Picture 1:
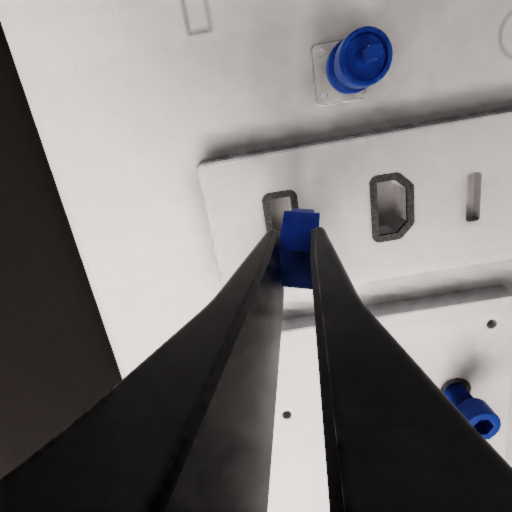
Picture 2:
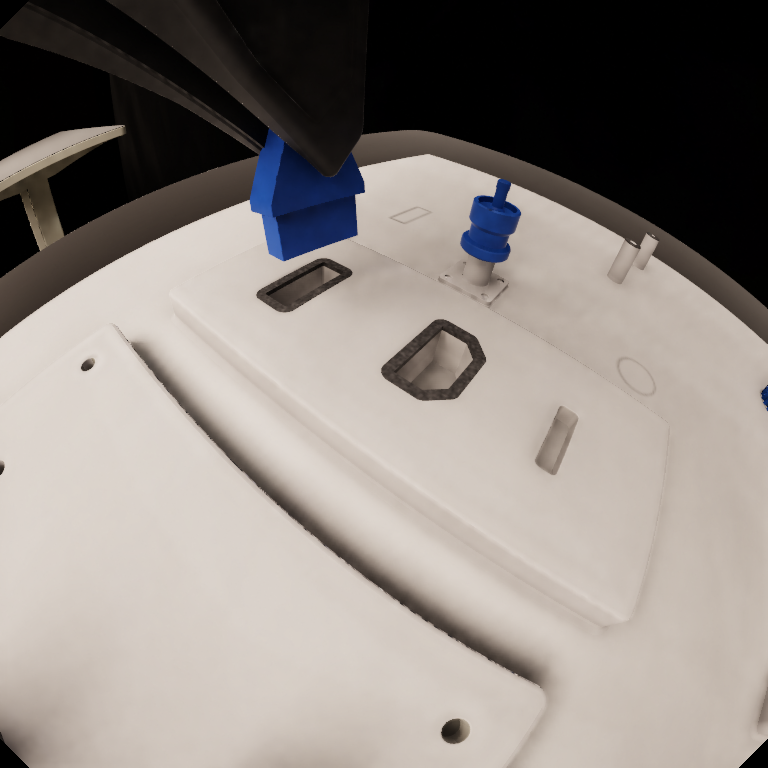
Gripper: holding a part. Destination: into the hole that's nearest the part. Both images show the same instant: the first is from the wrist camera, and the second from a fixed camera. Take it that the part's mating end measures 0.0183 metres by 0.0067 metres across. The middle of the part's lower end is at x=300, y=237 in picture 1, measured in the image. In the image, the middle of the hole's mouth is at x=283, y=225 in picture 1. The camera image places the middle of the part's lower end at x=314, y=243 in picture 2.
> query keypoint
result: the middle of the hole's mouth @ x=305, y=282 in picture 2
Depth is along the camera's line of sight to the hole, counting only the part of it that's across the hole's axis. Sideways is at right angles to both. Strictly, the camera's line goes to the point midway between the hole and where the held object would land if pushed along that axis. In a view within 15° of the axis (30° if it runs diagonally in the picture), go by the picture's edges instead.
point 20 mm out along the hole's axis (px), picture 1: x=289, y=242
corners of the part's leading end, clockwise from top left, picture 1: x=292, y=208, x=314, y=209, x=309, y=265, x=288, y=264
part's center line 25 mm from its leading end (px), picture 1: x=296, y=268
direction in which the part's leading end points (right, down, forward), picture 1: [0.16, -0.35, 0.92]
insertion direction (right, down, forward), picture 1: [-0.02, -0.33, 0.95]
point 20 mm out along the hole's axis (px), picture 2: x=305, y=203
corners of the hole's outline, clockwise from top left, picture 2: x=264, y=293, x=323, y=261, x=344, y=272, x=285, y=306
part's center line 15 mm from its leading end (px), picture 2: x=305, y=174
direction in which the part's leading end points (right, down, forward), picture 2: [0.03, 0.73, 0.68]
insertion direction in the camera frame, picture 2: [-0.12, 0.64, 0.76]
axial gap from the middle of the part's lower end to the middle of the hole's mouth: 12 mm
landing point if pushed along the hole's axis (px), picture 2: x=314, y=291
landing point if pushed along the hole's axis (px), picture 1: x=295, y=227

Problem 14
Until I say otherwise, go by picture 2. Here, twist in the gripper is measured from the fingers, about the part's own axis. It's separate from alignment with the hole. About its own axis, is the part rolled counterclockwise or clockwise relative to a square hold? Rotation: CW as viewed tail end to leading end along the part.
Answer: clockwise

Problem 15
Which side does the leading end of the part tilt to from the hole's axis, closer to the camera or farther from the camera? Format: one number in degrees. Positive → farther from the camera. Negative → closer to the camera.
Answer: -8

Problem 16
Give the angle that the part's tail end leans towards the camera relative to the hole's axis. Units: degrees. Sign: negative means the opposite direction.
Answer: -8

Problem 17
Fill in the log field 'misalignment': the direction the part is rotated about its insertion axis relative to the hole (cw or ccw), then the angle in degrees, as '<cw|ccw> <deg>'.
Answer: cw 11

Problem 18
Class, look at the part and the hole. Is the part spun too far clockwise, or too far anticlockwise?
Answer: clockwise

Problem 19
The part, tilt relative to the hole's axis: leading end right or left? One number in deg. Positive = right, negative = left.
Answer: +7

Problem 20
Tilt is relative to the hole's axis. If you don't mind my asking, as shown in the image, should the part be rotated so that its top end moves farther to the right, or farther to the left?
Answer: Its top end should move 7° farther to the right.

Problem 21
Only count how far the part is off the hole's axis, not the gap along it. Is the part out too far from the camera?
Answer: No

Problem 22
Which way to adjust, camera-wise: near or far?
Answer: Far.

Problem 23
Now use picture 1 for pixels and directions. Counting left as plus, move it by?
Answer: 4 mm

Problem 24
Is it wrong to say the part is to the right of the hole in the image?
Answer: No
